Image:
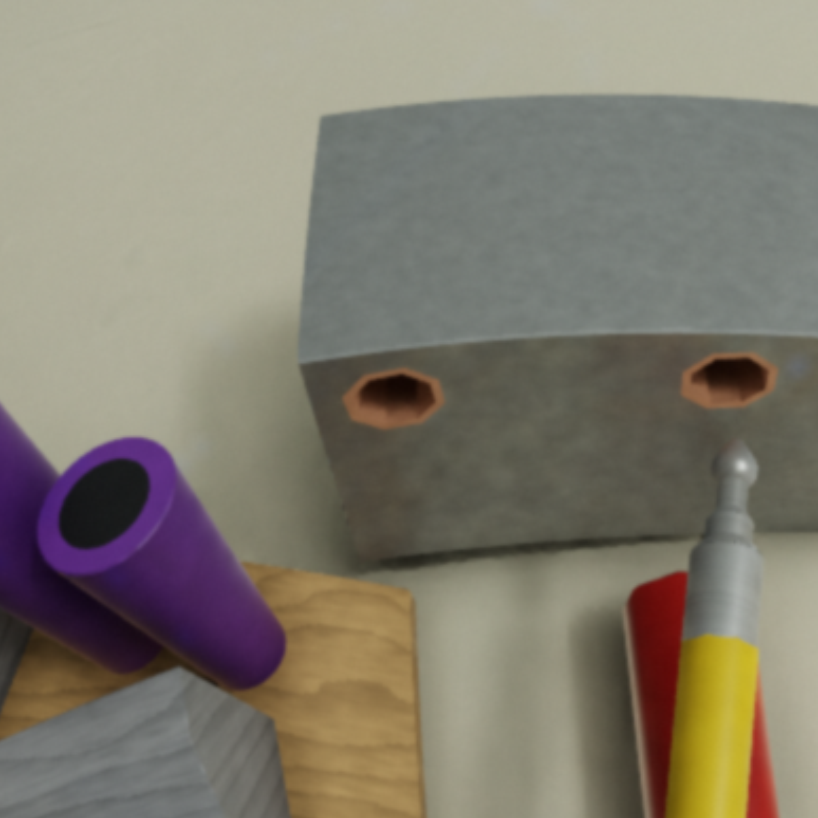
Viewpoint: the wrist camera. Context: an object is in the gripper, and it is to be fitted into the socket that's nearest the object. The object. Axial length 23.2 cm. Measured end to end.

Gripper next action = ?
Swing the object's tail end 11.8° to the right, pivoting on its leading end. Shift the object 2 mm nearer to the camera. Then guide it straight in.
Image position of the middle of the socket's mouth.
[729, 381]
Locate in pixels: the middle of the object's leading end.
[736, 441]
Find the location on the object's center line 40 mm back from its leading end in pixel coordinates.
[712, 727]
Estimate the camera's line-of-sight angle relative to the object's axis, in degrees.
56.2°
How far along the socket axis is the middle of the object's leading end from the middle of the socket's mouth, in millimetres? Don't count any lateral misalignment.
8 mm
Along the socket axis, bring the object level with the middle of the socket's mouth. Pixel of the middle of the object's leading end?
[727, 392]
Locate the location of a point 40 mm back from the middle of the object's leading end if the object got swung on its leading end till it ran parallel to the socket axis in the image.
[783, 725]
